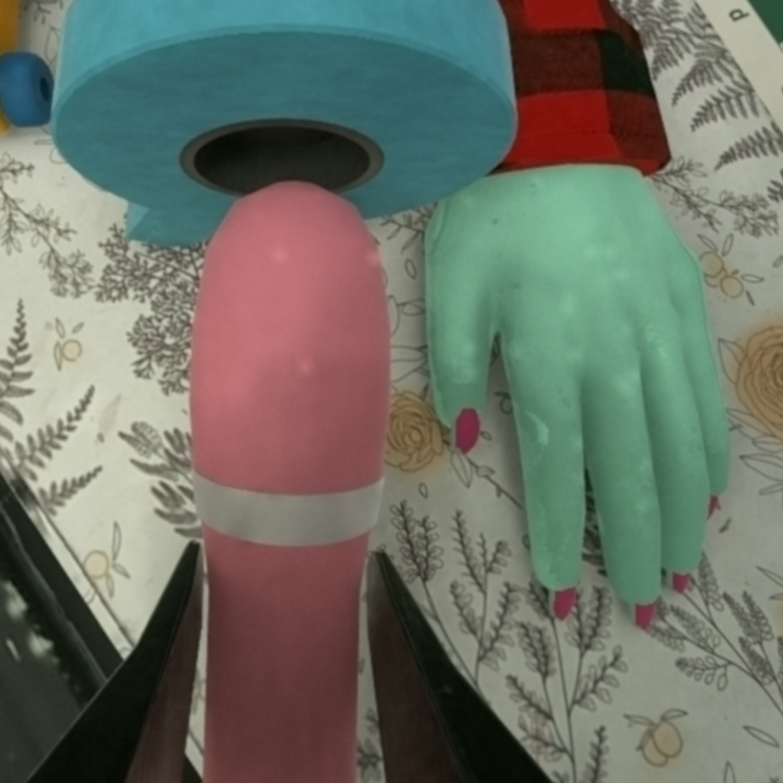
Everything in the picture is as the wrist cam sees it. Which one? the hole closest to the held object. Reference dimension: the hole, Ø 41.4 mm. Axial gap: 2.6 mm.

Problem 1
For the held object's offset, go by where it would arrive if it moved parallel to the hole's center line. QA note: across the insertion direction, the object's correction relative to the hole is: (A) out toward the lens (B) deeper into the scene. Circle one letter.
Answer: A
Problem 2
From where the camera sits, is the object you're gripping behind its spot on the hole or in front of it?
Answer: Behind
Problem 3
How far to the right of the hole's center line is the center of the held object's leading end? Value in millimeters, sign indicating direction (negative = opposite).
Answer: 3.2
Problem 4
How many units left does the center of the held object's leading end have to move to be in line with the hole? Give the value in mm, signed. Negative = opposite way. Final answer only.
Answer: 3.2
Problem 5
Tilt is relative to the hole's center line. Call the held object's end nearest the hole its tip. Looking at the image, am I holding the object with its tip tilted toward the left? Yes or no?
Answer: No
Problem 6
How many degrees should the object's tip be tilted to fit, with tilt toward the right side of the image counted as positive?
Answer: -2°
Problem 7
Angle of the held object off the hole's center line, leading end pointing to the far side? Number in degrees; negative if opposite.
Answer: -7
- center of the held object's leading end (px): (294, 187)
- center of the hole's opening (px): (281, 167)
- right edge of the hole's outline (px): (369, 166)
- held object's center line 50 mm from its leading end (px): (289, 393)
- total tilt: 7 deg
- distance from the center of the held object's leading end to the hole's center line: 7.4 mm
